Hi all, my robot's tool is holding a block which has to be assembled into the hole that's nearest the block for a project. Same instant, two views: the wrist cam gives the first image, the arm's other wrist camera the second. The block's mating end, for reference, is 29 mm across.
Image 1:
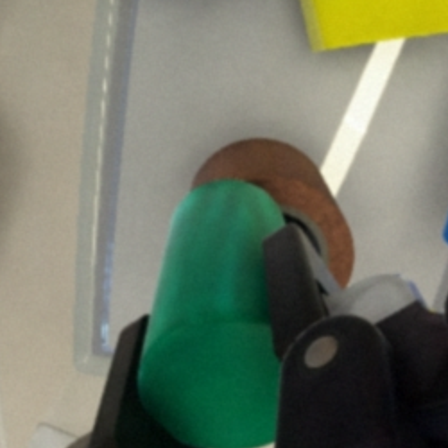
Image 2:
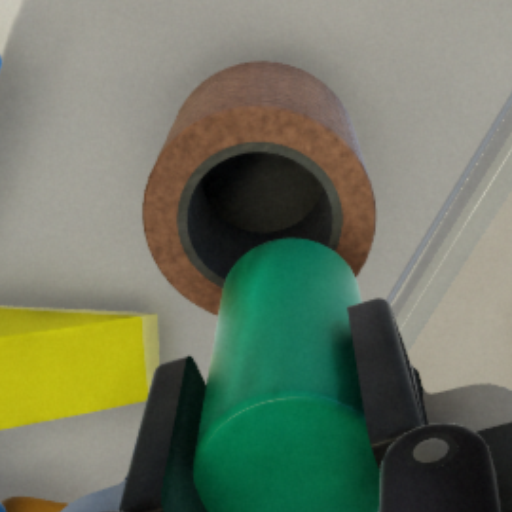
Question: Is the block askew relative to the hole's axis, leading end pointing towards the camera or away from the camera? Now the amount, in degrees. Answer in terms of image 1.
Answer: Towards, 1.1°

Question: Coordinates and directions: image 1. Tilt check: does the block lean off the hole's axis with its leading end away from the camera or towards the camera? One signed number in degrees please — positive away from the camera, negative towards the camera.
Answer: -1.1

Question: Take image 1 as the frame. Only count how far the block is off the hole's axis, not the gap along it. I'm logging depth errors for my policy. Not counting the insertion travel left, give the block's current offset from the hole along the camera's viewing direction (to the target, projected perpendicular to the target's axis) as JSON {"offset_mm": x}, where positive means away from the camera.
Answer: {"offset_mm": -12.5}

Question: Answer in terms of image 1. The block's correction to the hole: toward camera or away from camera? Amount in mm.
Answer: Away from camera, 12.5 mm.

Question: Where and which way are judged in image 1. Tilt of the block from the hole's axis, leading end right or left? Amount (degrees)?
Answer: Left, 0.6°

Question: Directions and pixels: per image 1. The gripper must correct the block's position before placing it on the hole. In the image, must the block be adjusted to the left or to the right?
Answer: To the right

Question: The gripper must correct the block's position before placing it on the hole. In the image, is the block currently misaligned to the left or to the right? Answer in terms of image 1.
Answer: To the left

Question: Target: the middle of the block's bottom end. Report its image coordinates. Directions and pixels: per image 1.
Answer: [227, 232]

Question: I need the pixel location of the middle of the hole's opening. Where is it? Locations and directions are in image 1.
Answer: [265, 263]

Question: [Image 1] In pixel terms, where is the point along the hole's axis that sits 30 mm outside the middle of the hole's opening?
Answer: [272, 322]

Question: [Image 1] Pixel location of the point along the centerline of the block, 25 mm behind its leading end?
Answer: [227, 280]

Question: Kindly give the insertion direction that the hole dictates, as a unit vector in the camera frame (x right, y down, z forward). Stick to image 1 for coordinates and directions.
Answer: [0.00, -0.36, 0.93]

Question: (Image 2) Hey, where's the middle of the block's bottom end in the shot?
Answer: [290, 298]

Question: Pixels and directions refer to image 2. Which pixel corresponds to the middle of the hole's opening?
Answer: [260, 223]

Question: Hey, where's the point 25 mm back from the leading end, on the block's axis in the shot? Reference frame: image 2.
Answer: [291, 359]

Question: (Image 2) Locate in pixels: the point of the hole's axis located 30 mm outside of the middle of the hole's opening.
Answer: [256, 287]

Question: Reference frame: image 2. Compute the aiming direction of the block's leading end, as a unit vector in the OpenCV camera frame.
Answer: [-0.02, -0.46, 0.89]

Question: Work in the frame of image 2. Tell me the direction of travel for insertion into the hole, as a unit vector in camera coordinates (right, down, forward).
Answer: [-0.03, -0.48, 0.88]

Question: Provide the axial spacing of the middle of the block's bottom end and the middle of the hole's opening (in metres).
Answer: 0.0067 m

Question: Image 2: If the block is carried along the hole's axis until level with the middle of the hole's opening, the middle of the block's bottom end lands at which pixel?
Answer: [290, 284]

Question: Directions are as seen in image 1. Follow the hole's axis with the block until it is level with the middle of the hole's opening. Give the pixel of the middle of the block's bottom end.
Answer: [227, 222]

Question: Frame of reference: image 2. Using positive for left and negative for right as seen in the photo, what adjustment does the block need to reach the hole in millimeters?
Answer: +6.7 mm

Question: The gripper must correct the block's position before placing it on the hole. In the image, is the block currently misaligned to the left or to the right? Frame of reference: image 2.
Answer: To the right
